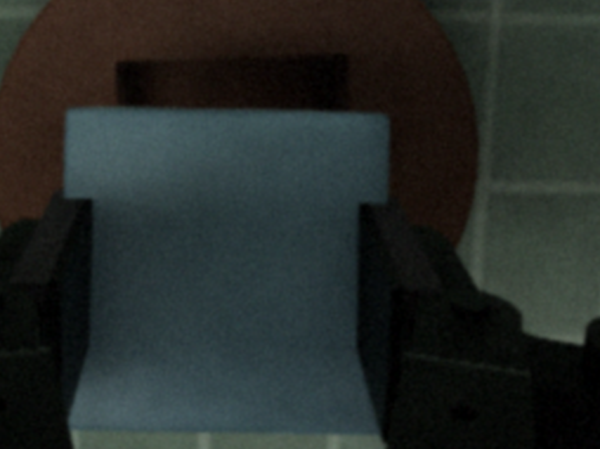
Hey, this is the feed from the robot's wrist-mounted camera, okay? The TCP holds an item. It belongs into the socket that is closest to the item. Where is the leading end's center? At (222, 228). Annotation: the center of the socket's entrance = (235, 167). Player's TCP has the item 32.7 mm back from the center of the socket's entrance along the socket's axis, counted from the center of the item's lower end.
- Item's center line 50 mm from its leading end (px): (224, 269)
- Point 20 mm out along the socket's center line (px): (237, 195)
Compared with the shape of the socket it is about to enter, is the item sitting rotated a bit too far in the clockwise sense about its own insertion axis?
Yes
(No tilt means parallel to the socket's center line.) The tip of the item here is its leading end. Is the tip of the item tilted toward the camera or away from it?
away
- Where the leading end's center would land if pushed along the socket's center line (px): (219, 177)
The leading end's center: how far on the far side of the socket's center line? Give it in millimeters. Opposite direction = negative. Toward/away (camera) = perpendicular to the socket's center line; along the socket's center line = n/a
2.4
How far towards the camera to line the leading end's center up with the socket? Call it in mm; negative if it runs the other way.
2.4
